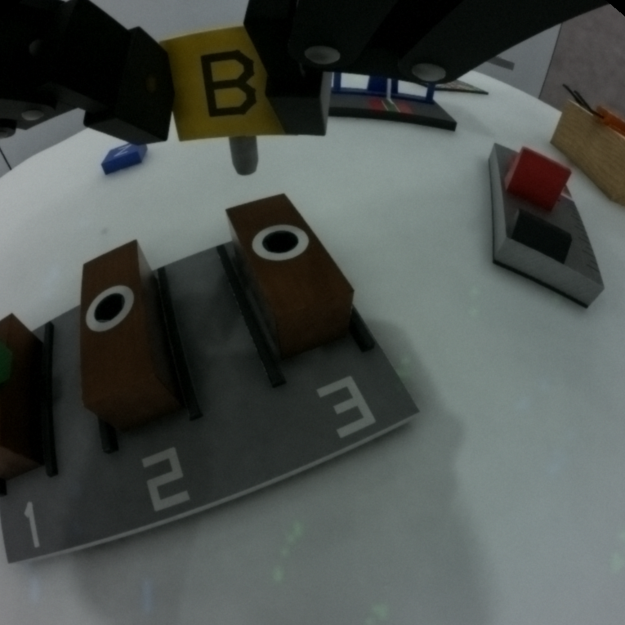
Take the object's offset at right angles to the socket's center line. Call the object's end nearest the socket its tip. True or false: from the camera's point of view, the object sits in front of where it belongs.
False
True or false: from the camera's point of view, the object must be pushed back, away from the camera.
False
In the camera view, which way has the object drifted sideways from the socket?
To the left
